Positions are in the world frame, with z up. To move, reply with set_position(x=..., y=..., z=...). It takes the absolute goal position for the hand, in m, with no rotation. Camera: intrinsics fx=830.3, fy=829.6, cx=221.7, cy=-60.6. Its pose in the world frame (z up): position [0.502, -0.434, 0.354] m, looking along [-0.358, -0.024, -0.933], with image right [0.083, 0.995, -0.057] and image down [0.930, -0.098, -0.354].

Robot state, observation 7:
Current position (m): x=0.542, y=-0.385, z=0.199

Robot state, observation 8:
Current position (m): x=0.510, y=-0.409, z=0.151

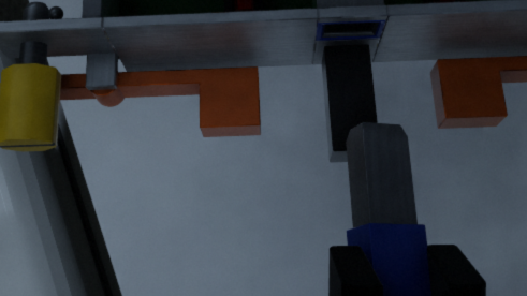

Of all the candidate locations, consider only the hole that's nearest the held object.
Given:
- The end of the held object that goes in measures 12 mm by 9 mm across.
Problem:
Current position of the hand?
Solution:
x=0.510, y=-0.409, z=0.151
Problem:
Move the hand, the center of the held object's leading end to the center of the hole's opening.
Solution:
set_position(x=0.485, y=-0.411, z=0.146)
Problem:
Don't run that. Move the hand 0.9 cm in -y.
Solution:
set_position(x=0.510, y=-0.418, z=0.151)
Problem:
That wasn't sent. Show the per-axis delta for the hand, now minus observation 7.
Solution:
x=-0.032, y=-0.024, z=-0.048
